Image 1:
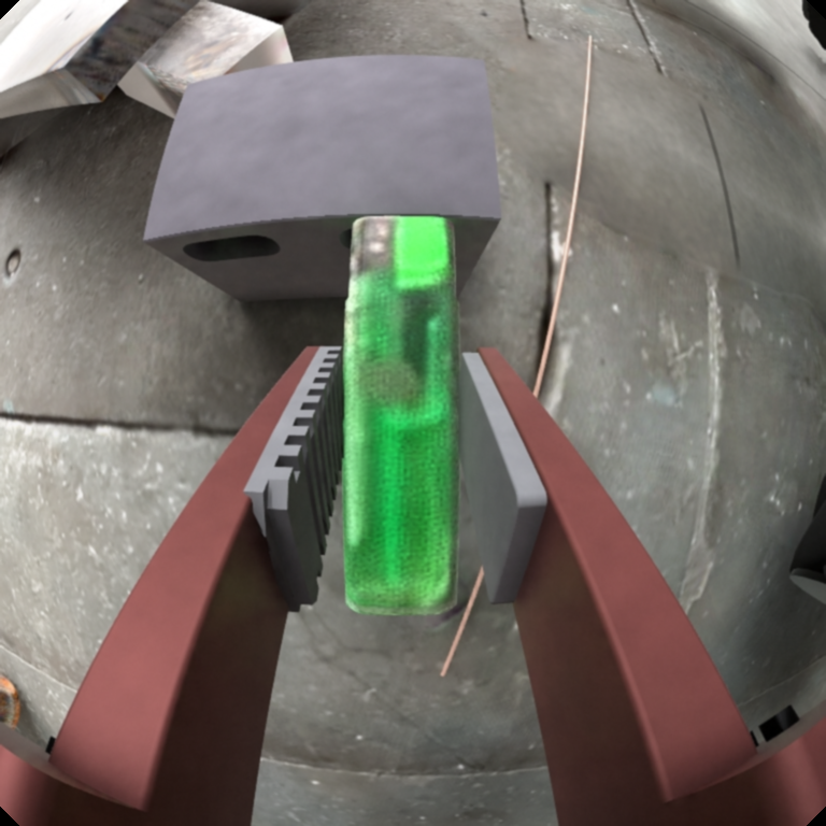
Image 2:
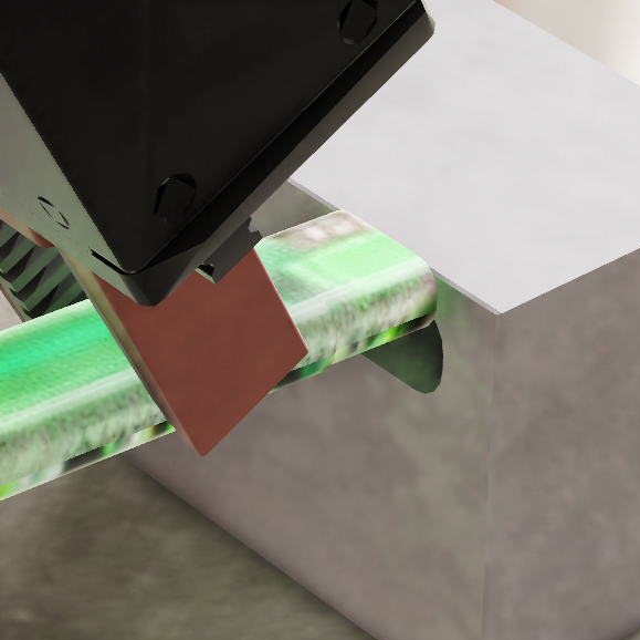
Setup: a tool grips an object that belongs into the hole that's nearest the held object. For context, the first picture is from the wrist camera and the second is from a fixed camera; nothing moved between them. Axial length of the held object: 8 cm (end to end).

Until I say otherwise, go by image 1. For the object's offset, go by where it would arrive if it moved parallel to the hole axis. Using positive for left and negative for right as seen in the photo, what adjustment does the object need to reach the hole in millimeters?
+2.0 mm
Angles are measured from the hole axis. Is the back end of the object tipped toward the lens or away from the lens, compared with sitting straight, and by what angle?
Toward the lens, 4°
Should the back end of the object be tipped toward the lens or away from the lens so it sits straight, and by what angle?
Away from the lens, 4°
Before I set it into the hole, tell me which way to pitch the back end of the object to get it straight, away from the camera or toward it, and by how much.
Away from the camera by 4°
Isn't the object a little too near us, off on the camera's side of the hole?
Yes
